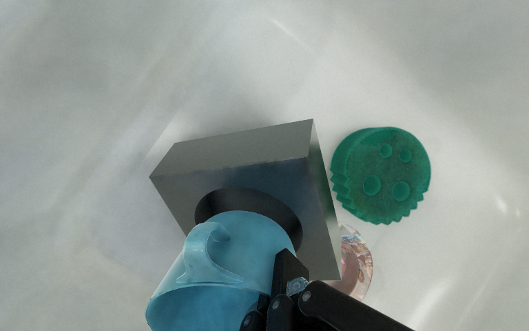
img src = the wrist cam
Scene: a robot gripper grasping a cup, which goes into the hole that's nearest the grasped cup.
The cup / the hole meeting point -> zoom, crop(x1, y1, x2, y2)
crop(90, 71, 350, 331)
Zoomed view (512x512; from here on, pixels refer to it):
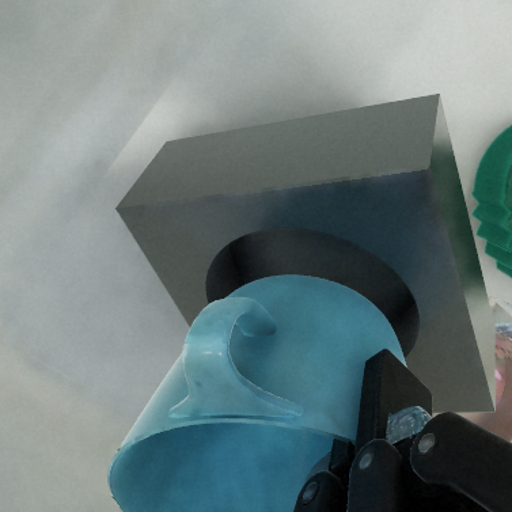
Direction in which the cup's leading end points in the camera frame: [0.10, -0.62, 0.78]
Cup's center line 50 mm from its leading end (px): (282, 463)
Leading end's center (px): (306, 332)
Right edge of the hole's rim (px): (415, 343)
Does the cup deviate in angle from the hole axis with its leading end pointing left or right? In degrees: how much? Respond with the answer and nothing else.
Left, 5 degrees
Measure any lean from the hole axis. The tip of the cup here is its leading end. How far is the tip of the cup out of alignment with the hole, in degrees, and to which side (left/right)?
5 degrees, left
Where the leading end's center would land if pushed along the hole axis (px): (310, 320)
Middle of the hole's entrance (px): (310, 311)
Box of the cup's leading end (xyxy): [219, 271, 393, 384]
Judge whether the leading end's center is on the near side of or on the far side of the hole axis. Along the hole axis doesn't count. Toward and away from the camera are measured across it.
Far side
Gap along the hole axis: 6 mm
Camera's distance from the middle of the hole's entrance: 23.9 cm
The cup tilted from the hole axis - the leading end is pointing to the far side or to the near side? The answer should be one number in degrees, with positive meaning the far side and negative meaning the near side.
0
